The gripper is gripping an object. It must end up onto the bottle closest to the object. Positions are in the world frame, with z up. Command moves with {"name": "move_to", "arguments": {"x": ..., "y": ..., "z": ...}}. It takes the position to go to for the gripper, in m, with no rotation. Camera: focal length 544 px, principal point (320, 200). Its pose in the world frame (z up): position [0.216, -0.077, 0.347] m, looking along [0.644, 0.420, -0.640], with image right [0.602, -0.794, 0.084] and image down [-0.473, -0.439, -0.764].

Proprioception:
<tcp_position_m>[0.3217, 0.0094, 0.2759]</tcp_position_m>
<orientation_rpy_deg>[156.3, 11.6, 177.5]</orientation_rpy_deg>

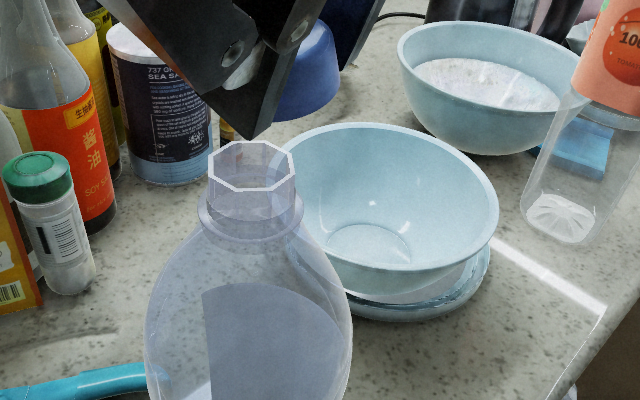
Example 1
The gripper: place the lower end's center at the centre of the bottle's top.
{"name": "move_to", "arguments": {"x": 0.3116, "y": 0.0119, "z": 0.2537}}
